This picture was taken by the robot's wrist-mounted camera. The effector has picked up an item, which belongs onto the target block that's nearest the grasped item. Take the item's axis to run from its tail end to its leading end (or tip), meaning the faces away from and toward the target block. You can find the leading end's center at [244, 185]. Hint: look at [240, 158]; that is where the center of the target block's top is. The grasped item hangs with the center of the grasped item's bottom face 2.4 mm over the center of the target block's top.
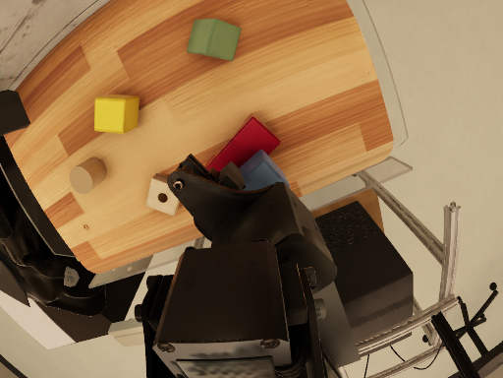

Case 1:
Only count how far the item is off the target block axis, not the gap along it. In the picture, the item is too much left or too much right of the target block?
Too much right

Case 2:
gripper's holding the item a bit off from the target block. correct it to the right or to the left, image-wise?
to the left

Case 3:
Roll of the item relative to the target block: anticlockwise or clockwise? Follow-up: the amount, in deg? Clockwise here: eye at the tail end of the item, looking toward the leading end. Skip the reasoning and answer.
6 deg clockwise

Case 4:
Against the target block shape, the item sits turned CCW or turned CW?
CW

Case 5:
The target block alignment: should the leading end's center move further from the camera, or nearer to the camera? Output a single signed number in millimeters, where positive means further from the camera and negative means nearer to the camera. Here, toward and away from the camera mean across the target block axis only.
-21

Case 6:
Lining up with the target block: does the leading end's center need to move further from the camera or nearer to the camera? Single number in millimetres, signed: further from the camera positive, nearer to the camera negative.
-21
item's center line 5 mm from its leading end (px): [244, 188]
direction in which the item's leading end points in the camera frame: [-0.04, -0.40, 0.92]
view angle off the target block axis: 17 deg
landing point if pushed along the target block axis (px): [244, 184]
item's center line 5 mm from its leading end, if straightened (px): [244, 188]
